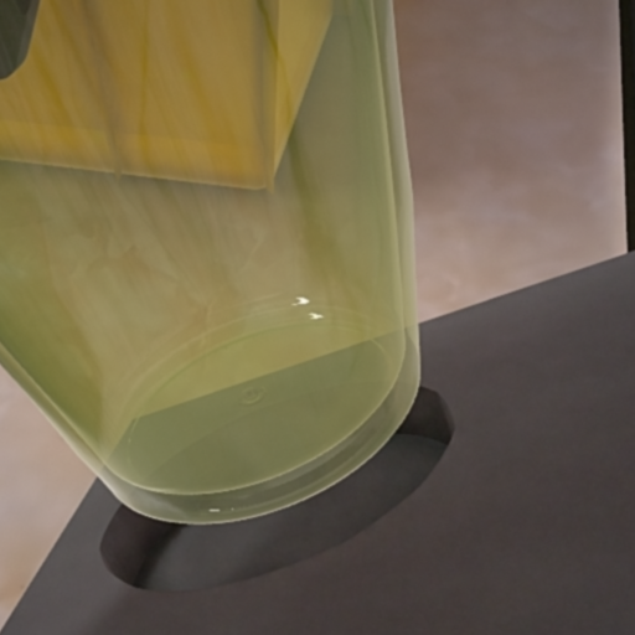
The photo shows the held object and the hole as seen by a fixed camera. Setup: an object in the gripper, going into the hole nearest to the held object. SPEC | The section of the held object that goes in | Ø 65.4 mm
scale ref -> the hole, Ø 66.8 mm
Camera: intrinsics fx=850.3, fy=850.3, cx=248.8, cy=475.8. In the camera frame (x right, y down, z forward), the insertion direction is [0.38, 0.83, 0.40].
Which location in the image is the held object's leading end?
[256, 410]
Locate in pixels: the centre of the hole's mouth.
[270, 472]
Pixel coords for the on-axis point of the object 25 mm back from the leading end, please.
[209, 296]
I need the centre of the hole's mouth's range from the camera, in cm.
15.3 cm
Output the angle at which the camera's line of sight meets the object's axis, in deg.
56.7
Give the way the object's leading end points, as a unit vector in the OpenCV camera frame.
[0.33, 0.73, 0.60]
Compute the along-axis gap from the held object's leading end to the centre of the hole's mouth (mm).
8.1
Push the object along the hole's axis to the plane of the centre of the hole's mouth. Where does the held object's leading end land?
[272, 446]
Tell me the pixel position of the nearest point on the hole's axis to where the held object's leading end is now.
[253, 434]
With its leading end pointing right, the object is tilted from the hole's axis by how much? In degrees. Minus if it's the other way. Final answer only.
-0.8
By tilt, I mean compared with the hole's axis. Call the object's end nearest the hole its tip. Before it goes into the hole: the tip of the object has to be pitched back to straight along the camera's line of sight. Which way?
Toward the lens
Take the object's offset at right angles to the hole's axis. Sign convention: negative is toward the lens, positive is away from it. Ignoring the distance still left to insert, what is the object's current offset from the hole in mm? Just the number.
10.9
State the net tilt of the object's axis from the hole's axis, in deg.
13.7
